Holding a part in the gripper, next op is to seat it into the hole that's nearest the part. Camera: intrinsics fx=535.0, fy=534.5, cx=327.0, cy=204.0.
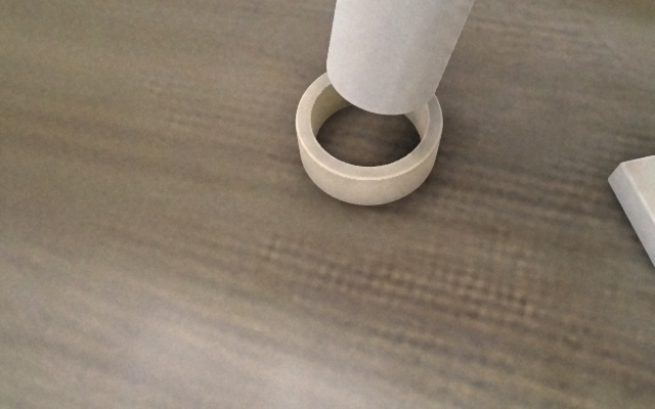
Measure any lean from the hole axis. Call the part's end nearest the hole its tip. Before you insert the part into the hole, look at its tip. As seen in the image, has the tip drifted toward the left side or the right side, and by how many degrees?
The left side, 9 degrees
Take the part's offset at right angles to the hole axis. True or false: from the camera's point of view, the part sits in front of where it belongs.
False
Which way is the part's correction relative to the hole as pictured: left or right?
Left
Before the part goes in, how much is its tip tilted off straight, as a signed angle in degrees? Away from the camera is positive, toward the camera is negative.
-4°
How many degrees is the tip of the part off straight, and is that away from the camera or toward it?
4°, toward the camera
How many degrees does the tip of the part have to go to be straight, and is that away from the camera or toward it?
4°, away from the camera
